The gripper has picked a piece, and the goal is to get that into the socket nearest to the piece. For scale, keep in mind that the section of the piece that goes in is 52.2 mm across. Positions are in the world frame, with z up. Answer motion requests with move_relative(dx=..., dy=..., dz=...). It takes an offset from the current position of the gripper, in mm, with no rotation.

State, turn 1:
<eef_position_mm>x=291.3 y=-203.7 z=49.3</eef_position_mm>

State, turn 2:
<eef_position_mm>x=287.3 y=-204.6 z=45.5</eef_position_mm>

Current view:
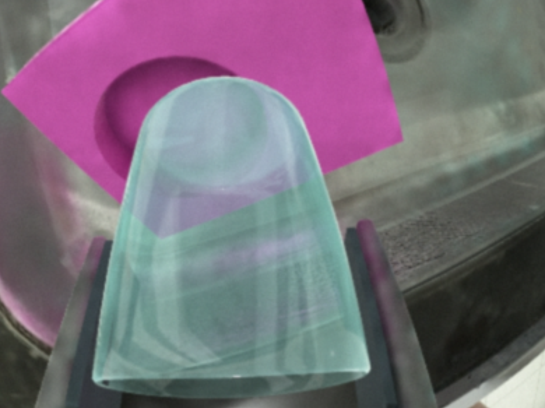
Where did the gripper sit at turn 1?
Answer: x=291.3 y=-203.7 z=49.3
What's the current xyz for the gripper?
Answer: x=287.3 y=-204.6 z=45.5
